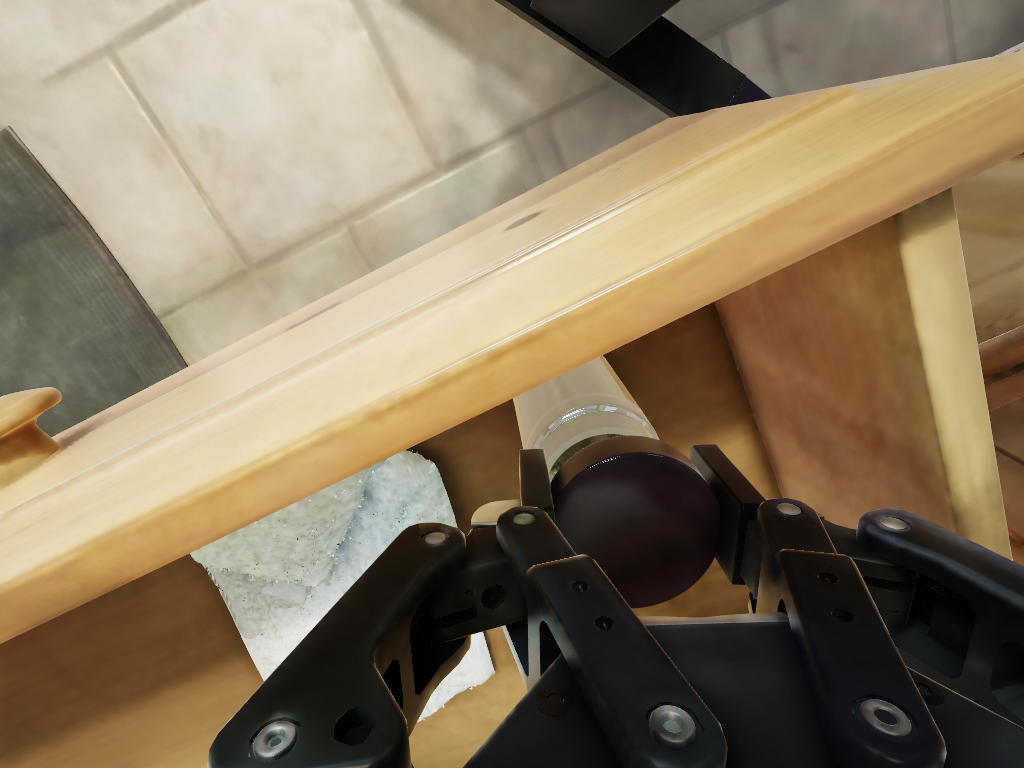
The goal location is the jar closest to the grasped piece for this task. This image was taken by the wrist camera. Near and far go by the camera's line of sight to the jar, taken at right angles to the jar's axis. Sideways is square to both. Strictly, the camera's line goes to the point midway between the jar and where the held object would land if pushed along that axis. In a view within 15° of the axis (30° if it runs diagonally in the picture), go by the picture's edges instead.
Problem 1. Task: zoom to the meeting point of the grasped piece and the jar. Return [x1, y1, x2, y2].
[500, 390, 760, 650]
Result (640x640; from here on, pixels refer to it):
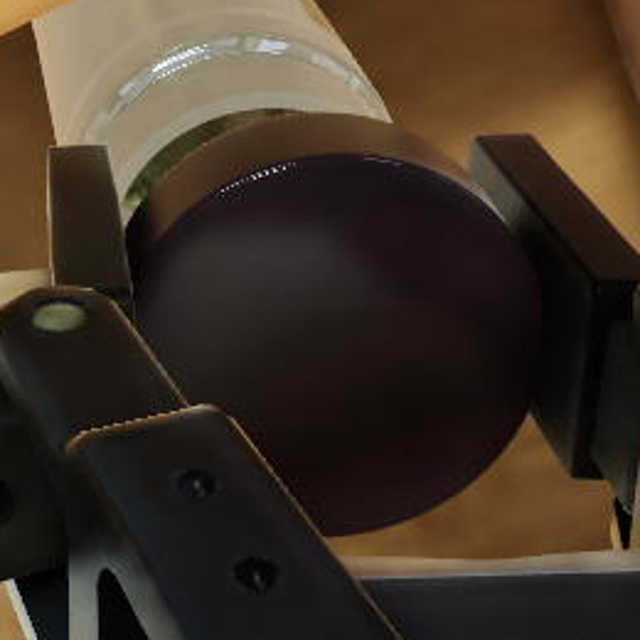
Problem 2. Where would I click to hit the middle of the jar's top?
[257, 241]
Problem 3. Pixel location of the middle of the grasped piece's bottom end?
[308, 298]
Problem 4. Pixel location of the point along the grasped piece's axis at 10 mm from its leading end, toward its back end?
[327, 346]
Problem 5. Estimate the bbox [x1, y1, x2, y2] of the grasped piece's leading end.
[107, 110, 509, 472]
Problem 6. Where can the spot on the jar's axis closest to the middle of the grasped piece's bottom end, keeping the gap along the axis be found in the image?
[278, 293]
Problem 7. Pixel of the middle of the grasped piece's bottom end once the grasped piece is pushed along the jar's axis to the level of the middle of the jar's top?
[285, 246]
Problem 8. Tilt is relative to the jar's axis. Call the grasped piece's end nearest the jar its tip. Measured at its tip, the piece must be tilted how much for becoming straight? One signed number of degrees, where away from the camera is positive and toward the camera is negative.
-6°
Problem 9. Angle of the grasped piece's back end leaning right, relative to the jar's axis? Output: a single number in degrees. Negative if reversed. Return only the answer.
-1
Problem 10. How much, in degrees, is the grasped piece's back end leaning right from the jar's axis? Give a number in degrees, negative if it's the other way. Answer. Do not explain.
-1
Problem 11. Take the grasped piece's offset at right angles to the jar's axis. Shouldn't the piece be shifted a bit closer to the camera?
Yes
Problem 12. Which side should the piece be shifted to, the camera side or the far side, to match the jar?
The camera side, 2 mm.
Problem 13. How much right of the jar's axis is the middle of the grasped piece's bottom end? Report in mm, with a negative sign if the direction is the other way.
3
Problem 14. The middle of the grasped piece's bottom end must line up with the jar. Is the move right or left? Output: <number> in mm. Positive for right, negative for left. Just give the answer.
-3
